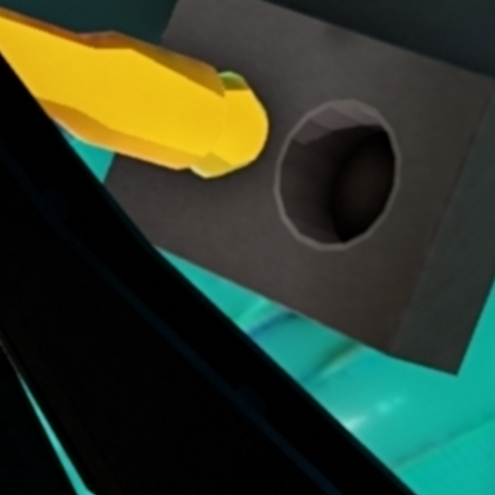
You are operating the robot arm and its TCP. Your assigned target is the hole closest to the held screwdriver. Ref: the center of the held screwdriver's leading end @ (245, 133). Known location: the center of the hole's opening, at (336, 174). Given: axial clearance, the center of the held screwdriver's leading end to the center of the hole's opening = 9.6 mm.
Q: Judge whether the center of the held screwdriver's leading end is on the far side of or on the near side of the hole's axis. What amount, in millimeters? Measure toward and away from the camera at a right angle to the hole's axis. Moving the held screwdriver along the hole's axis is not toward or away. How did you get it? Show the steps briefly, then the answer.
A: Leading end at (245, 133), hole at (336, 174)
Gap along the axis ≈ 9.6 mm
Pushed straight in, it lands at (297, 155)
Its miss has a component of 43.6 px to the far side
Scale that way ≈ 9.38 px/mm
Offset = 43.6 / 9.38 = 4.6 mm
=> far side, 4.6 mm
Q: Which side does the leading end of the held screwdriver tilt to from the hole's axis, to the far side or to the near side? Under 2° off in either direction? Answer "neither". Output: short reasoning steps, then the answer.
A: Leading end at (245, 133)
20 mm back along its center line: (78, 79)
If it were straight, that would be at (122, 78)
The difference has a component of 44.2 px to the far side
At about 9.72 px/mm, that's 44.2 / 9.72 = 4.5 mm
Its rear end leans asin(4.5 / 20) = 13° that way, so its leading end points to the near side
=> near side
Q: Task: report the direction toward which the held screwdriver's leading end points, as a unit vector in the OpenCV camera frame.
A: [0.72, 0.27, 0.64]
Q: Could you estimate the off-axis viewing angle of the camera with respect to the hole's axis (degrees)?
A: 30°
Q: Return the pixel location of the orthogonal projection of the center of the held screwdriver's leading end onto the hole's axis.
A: (286, 152)
